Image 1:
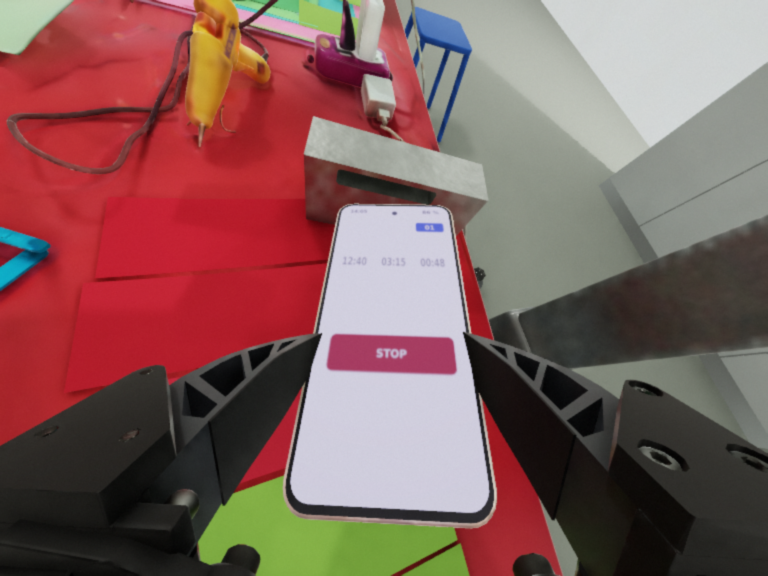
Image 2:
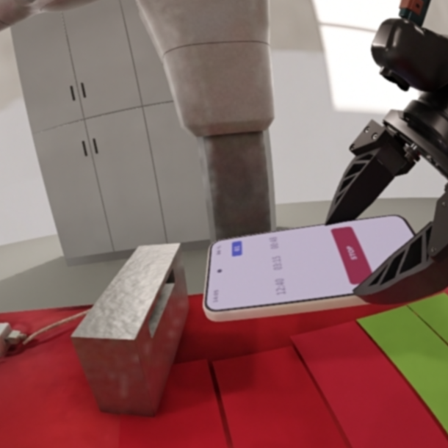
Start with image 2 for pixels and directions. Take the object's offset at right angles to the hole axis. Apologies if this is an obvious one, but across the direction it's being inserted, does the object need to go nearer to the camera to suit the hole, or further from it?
further
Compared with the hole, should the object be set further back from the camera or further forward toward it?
Further back
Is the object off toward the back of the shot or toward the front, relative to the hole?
Toward the front
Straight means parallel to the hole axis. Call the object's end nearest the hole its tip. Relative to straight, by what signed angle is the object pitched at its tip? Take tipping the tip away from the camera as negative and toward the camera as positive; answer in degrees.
-5.6°
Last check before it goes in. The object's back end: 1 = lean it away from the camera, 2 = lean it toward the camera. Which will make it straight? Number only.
1
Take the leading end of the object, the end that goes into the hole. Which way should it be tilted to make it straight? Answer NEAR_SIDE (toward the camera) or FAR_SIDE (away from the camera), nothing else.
NEAR_SIDE
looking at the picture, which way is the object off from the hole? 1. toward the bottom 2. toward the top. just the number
2
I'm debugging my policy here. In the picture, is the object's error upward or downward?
Upward
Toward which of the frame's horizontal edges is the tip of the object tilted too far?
Toward the bottom edge
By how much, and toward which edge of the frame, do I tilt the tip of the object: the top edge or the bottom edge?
5.6° toward the top edge
